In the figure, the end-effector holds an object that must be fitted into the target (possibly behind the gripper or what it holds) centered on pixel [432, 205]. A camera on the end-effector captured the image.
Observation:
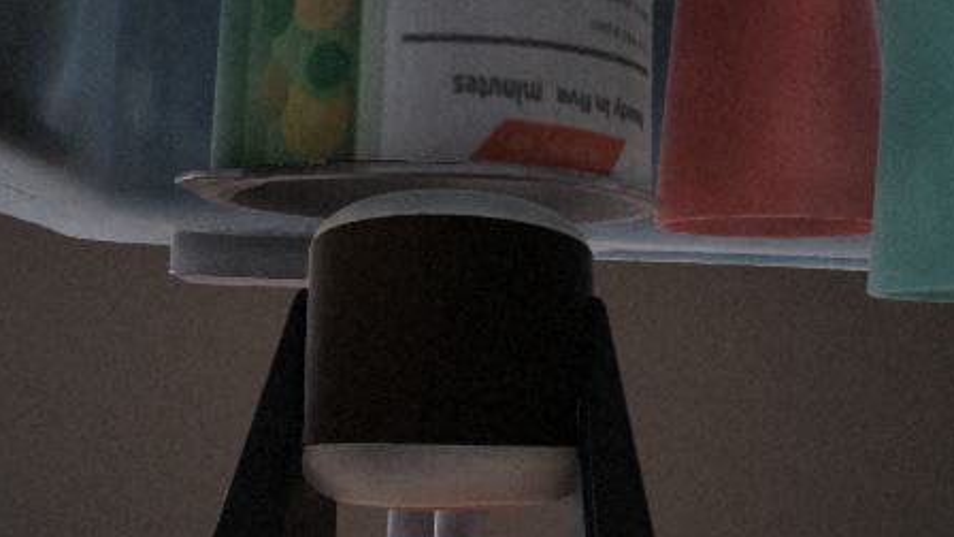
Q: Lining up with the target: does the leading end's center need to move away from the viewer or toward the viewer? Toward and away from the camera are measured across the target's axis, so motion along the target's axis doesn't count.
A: Away

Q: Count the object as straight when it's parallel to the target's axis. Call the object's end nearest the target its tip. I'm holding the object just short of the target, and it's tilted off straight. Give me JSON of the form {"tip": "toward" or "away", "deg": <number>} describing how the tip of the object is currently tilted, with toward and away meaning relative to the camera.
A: {"tip": "away", "deg": 10}

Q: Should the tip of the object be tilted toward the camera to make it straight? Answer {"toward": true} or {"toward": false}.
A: {"toward": true}

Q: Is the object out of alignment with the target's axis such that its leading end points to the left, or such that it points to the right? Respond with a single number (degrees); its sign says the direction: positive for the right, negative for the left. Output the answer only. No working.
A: -1
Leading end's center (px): (453, 217)
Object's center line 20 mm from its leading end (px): (450, 387)
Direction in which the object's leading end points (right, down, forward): [0.01, -0.95, 0.30]
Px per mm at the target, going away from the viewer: 0.8
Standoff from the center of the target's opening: 4.7 mm
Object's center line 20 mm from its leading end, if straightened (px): (447, 388)
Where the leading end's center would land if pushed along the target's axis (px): (455, 178)
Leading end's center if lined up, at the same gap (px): (431, 236)
